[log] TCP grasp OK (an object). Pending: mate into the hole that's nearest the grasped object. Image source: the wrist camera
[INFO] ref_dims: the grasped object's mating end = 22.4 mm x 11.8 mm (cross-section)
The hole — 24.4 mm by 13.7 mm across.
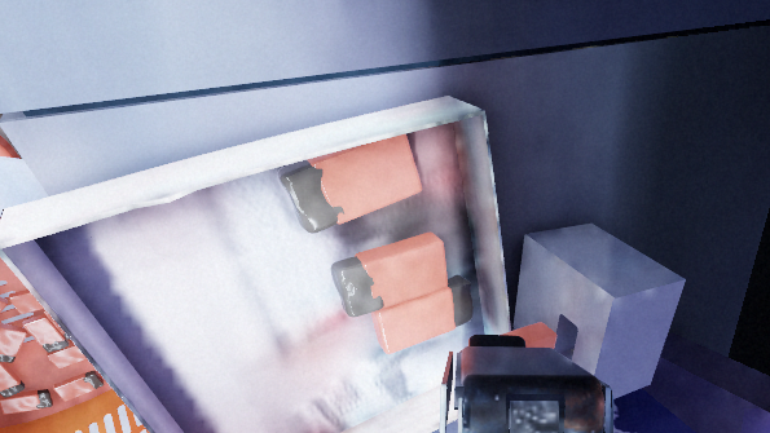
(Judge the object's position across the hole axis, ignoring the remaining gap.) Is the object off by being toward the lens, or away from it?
Toward the lens, 3.7 mm.
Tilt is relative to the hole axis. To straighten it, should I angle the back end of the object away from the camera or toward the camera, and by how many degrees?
Away from the camera, 3 degrees
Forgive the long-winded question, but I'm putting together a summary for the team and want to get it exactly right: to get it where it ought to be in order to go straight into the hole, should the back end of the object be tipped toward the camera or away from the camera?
Away
